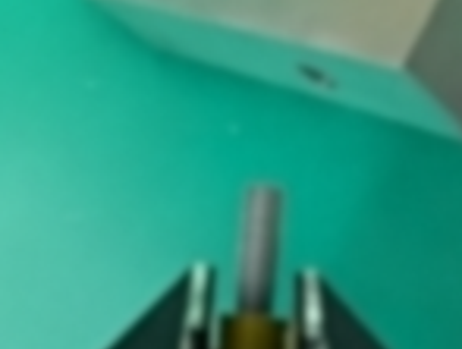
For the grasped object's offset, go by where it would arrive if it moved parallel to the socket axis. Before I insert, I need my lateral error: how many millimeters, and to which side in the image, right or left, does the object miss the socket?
2 mm, right

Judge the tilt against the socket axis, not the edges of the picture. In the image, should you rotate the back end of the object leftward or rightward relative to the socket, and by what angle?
Leftward, 22.6°
